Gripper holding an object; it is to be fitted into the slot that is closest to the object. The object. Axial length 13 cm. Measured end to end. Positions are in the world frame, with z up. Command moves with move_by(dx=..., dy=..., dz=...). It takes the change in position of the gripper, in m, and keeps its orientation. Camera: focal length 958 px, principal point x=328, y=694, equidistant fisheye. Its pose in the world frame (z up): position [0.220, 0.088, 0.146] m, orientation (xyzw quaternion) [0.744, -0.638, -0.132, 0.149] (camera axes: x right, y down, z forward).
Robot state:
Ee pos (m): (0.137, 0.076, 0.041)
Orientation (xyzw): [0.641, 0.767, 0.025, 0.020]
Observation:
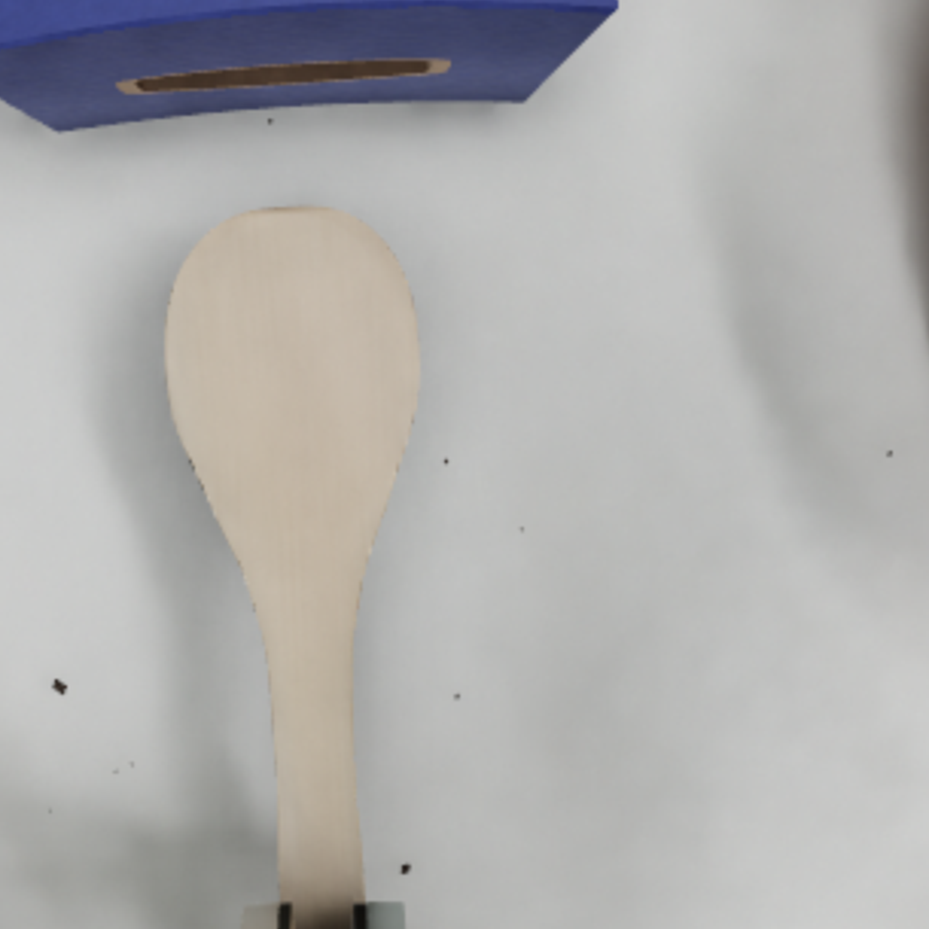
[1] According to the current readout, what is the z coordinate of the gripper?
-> 0.041
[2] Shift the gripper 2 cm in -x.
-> move_by(dx=-0.020, dy=0.000, dz=0.000)
